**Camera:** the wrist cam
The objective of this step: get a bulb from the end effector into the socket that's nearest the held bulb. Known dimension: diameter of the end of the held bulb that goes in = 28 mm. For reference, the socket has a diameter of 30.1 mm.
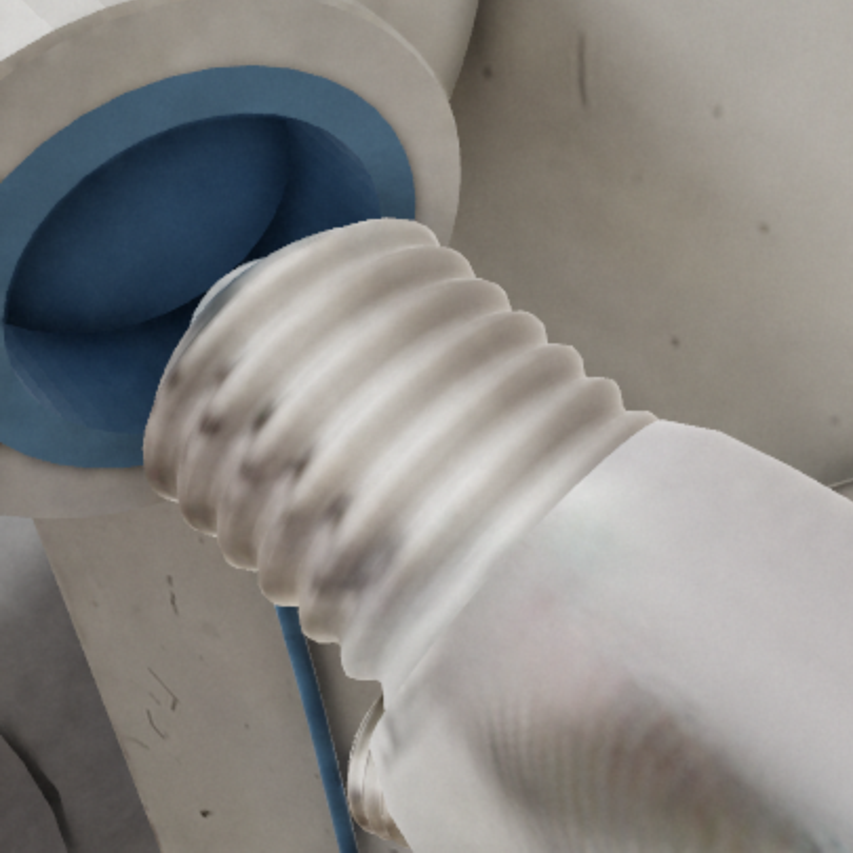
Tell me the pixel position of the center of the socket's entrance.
(217, 283)
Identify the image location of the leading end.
(234, 297)
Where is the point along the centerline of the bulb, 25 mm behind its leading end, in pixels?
(471, 510)
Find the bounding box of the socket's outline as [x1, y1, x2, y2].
[5, 114, 380, 432]
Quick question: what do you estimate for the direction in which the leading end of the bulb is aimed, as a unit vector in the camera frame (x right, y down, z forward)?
[-0.76, -0.63, 0.16]
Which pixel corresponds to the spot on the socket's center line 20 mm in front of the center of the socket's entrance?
(372, 444)
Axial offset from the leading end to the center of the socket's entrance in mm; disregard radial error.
2 mm
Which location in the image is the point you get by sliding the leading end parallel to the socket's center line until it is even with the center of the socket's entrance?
(218, 280)
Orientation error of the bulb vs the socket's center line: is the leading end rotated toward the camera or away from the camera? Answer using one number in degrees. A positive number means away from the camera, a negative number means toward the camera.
-12.4
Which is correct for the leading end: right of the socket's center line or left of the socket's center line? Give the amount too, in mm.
0 mm
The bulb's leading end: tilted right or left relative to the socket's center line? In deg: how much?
Left, 3.6 degrees
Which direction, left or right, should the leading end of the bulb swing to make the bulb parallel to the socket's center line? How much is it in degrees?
Right, 3.6 degrees
